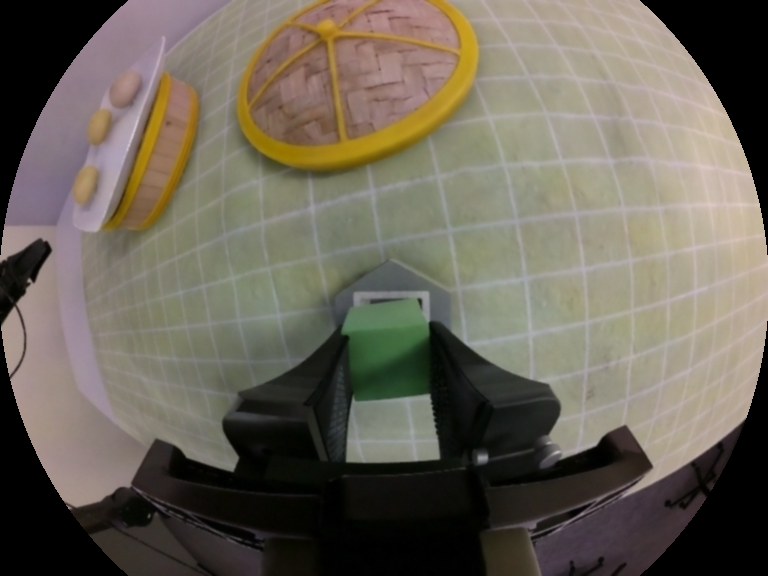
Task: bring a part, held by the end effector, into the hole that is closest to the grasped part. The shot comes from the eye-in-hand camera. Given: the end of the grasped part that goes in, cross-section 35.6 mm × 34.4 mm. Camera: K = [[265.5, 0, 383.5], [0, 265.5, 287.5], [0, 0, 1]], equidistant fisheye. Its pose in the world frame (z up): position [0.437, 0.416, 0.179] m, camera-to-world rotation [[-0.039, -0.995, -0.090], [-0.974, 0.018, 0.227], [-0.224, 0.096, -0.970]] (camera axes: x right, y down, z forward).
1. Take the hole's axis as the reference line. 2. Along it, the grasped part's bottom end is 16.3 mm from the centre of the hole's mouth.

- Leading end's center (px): (387, 332)
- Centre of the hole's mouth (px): (391, 328)
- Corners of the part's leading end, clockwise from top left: (348, 306), (417, 297), (422, 356), (359, 364)
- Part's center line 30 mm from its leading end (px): (389, 360)
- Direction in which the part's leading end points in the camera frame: [-0.02, -0.23, 0.97]
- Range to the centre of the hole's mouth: 15.7 cm
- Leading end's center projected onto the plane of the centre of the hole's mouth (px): (393, 325)
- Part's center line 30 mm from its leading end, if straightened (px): (371, 351)
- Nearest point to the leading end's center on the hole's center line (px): (385, 336)

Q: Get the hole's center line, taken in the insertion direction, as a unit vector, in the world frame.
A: [0.00, 0.00, -1.00]

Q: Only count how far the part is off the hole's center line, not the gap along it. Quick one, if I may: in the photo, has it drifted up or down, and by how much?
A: Up, 2 mm

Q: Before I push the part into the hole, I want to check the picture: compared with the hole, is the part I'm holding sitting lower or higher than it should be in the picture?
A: higher

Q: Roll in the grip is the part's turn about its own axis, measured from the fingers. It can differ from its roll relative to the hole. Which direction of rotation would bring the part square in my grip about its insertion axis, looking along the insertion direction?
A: Clockwise

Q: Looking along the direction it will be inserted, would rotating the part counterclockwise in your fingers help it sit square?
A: No

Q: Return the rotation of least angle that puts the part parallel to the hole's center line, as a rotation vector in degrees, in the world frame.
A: [-14, 8, 0]

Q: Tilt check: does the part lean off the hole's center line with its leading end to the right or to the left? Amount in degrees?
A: Left, 14 degrees

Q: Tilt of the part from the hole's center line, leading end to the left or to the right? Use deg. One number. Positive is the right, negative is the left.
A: -14

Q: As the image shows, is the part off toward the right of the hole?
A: Yes

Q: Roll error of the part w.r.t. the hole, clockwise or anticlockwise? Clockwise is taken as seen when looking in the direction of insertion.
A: Anticlockwise

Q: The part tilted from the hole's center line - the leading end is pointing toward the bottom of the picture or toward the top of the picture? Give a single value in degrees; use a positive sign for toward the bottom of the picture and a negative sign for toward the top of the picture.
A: -7

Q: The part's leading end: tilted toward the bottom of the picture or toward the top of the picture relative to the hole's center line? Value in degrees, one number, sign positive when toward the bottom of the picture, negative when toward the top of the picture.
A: -7

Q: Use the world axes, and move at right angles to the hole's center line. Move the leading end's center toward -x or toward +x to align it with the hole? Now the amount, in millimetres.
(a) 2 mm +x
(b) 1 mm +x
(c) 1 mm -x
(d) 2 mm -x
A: d
